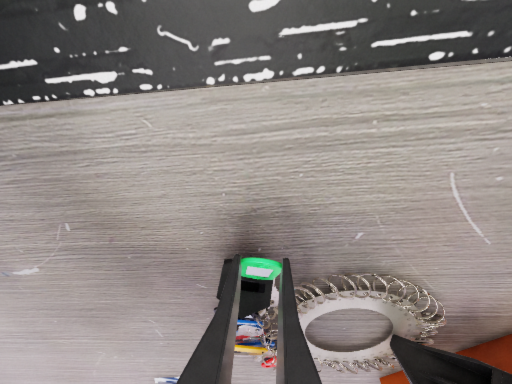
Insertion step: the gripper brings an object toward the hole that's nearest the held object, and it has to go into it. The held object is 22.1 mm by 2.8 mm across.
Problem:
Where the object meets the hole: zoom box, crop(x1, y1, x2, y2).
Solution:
crop(200, 230, 300, 330)
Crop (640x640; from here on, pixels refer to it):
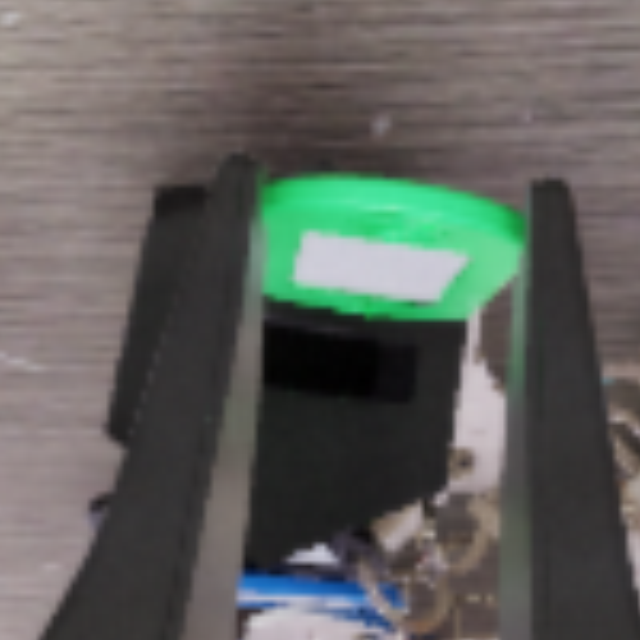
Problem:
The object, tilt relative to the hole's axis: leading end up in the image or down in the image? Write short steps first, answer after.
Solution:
Leading end at (356, 300)
30 mm back along its center line: (383, 246)
If it were straight, that would be at (400, 290)
The difference has a component of 43.5 px up in the image
At about 12.47 px/mm, that's 43.5 / 12.47 = 3.5 mm
Its back end leans asin(3.5 / 30) = 7° that way, so its leading end points down in the image
=> Down
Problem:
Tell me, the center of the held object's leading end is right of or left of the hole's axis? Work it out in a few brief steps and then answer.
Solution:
Leading end at (356, 300), hole at (294, 355)
Gap along the axis ≈ 13.1 mm
Pushed straight in, it lands at (340, 304)
Its miss has a component of 45.8 px right
Scale that way ≈ 9.26 px/mm
Offset = 45.8 / 9.26 = 4.9 mm
=> Right
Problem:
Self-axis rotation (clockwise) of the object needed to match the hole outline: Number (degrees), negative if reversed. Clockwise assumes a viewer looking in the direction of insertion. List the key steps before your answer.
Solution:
Across its leading end, its midline runs from (276, 289) to (435, 312)
Matched to the hole, that would run from (276, 286) to (435, 314)
So it's rolled about 2° counterclockwise
=> +2
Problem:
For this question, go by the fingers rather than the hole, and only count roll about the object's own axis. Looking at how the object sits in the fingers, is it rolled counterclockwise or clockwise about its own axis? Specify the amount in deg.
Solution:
2 degrees clockwise
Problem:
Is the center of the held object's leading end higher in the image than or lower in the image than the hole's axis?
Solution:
Higher
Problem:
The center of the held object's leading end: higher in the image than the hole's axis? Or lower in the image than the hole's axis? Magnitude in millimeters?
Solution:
5.2 mm higher
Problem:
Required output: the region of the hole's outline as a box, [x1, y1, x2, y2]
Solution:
[171, 301, 417, 403]
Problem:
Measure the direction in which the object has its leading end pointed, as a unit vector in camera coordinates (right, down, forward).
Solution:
[-0.08, 0.45, 0.89]
